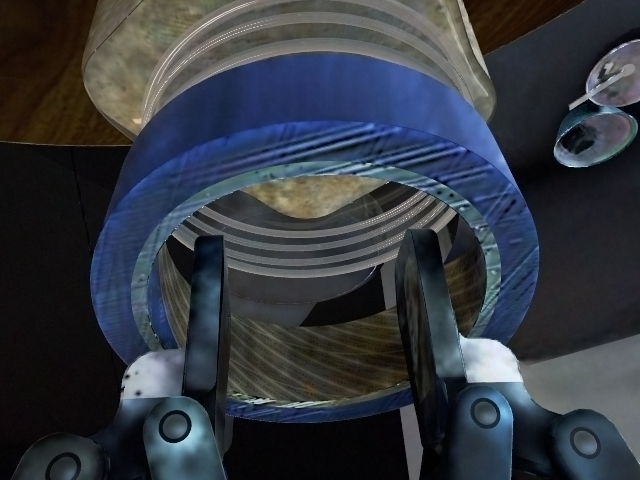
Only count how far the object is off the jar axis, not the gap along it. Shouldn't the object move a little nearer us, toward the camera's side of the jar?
Yes

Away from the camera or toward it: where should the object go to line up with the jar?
Toward it

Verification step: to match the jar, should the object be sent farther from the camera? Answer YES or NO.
NO

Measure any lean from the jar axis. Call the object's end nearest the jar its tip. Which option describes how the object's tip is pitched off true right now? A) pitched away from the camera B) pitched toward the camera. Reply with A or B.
A
